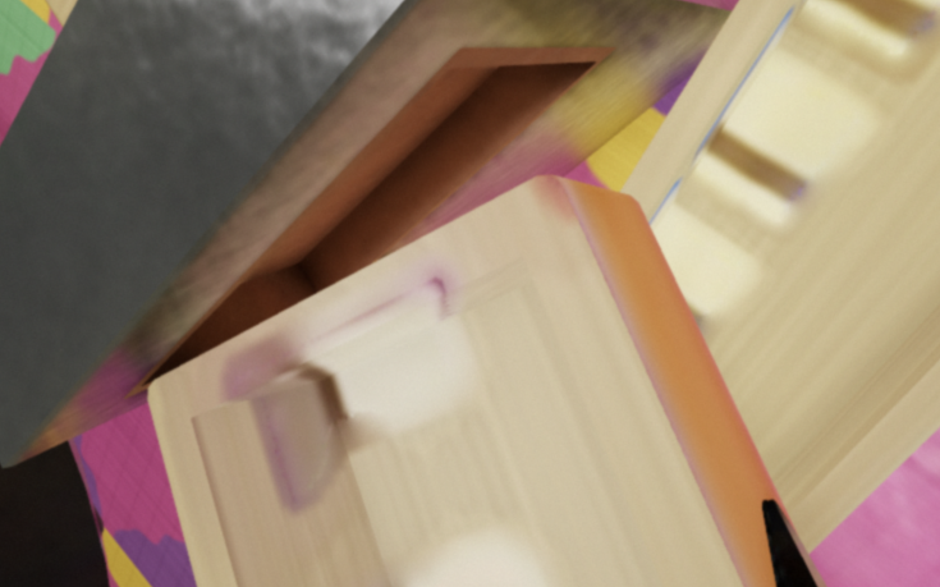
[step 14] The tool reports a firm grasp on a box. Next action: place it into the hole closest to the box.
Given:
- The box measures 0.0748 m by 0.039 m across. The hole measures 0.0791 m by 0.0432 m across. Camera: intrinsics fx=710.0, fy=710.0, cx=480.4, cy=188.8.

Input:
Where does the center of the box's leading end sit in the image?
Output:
[396, 283]
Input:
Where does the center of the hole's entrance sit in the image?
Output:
[366, 226]
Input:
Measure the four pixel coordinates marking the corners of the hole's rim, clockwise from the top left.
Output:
[449, 68], [597, 61], [324, 304], [140, 387]
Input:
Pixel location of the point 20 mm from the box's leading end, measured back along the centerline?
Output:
[440, 403]
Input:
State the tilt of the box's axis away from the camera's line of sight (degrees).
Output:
80°
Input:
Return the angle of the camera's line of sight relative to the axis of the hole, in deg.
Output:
77°
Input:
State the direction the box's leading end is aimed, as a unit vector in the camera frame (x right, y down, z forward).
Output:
[-0.37, -0.89, 0.25]
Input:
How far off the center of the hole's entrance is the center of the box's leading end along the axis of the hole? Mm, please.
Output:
10.0 mm
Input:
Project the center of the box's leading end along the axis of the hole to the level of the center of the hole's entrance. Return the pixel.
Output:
[363, 233]
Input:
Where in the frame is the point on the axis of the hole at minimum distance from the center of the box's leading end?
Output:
[400, 278]
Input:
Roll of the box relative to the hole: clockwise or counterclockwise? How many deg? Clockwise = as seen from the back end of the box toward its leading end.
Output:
Clockwise, 11°
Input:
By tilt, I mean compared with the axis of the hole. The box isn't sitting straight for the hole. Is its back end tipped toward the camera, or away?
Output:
Toward
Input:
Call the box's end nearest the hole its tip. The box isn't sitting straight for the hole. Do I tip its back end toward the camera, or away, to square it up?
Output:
Away
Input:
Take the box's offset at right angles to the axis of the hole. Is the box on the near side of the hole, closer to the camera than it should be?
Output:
No
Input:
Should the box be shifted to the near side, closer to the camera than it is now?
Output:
Yes
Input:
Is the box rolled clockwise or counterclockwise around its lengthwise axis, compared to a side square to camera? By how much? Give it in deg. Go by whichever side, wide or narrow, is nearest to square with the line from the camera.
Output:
Counterclockwise, 31°
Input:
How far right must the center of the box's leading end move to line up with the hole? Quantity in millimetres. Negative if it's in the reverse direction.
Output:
1.0
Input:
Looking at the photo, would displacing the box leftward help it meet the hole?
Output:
No
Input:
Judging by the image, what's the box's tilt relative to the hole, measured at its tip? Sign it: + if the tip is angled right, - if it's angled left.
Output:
13°
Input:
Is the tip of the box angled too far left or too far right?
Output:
Too far right
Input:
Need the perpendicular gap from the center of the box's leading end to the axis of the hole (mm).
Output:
3.5 mm
